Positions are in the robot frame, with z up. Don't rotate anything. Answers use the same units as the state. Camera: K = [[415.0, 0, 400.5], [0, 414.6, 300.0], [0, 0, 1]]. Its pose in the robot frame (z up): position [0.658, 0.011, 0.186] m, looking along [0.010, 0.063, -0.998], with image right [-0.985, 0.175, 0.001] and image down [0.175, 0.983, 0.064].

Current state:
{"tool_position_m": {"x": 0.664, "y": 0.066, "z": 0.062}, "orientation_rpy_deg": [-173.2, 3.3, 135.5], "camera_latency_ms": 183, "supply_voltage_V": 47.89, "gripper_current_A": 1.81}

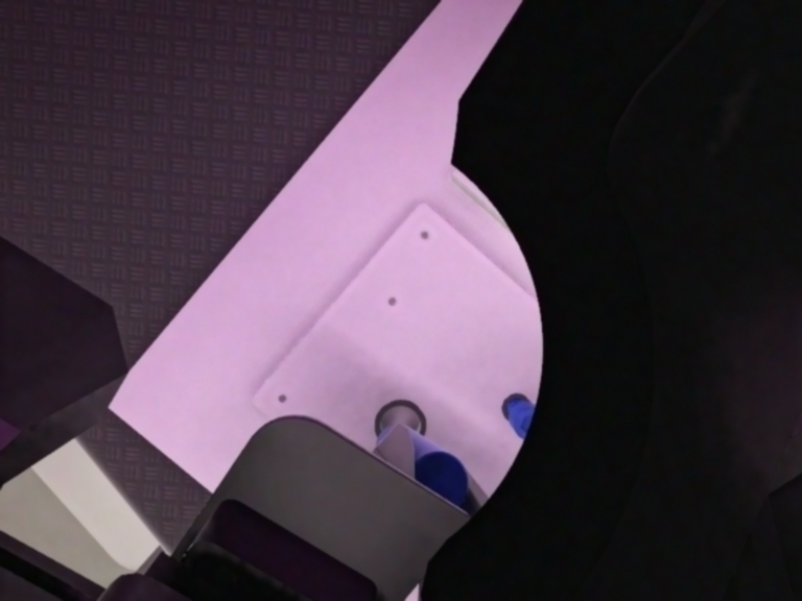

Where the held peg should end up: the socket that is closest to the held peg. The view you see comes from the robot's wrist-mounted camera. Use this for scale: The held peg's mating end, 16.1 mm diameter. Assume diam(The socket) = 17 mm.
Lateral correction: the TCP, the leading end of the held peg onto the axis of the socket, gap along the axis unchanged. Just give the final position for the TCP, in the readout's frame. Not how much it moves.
{"x": 0.663, "y": 0.067, "z": 0.062}

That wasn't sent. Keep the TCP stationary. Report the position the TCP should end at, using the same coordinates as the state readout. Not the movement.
{"x": 0.664, "y": 0.066, "z": 0.062}

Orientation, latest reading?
[-173.2, 3.3, 135.5]
